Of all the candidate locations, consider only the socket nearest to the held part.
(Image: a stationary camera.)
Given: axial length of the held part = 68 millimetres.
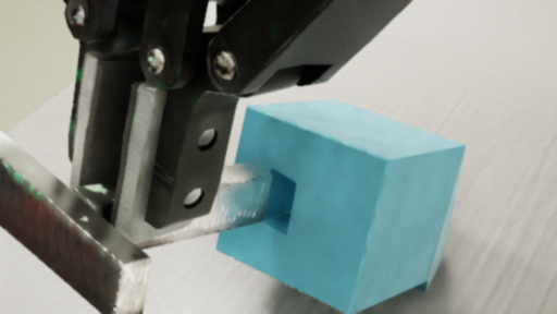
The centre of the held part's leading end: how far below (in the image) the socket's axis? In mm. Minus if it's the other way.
-4
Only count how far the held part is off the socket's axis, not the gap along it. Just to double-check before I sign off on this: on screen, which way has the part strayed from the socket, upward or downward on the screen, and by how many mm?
Upward, 4 mm
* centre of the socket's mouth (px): (278, 201)
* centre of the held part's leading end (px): (258, 191)
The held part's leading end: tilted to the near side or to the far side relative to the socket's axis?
near side
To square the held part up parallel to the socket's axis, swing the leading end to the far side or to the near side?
far side
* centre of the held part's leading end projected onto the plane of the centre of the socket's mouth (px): (274, 187)
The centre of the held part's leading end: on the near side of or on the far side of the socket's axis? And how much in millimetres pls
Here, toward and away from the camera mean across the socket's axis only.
1 mm to the far side
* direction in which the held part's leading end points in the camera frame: [0.65, -0.09, 0.75]
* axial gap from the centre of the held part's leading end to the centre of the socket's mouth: 7 mm
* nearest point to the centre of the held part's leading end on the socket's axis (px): (263, 204)
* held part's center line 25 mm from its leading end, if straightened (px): (198, 203)
